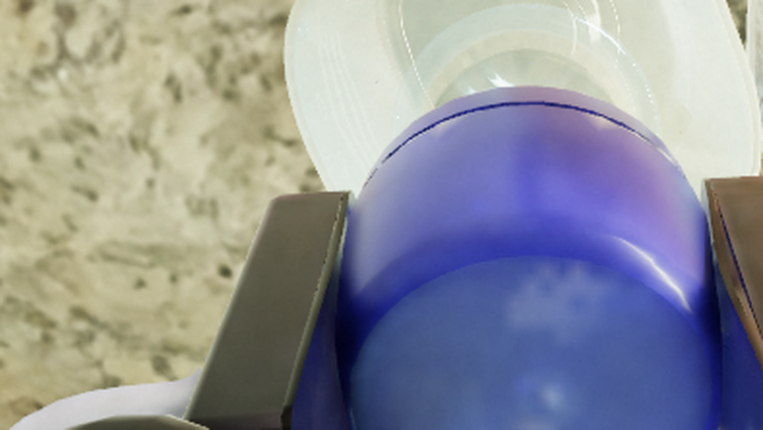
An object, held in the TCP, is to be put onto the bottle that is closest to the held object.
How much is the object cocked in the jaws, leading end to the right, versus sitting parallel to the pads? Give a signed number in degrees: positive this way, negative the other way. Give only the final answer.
0
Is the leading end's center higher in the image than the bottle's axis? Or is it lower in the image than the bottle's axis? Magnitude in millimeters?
0 mm
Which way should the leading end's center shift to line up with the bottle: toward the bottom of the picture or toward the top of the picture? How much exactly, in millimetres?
0 mm
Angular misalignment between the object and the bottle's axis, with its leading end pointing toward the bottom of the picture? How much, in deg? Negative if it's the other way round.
-20
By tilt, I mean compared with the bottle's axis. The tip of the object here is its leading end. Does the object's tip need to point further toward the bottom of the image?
Yes
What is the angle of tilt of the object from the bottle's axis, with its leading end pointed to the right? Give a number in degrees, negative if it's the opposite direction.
-1
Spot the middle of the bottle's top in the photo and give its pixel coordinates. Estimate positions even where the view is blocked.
x=525, y=171
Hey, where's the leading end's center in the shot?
x=527, y=231
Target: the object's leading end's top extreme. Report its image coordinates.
x=525, y=78
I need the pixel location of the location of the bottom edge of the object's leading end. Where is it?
x=527, y=361
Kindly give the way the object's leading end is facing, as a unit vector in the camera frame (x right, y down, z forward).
[-0.05, -0.60, 0.80]
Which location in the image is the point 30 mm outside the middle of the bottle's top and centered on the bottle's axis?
x=522, y=238
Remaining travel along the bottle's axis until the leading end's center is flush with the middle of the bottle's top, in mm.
Hard to tell when looking along the axis: about 20 to 34 mm. A side view would settle it.
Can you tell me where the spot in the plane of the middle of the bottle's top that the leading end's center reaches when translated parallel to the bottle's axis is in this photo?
x=528, y=167
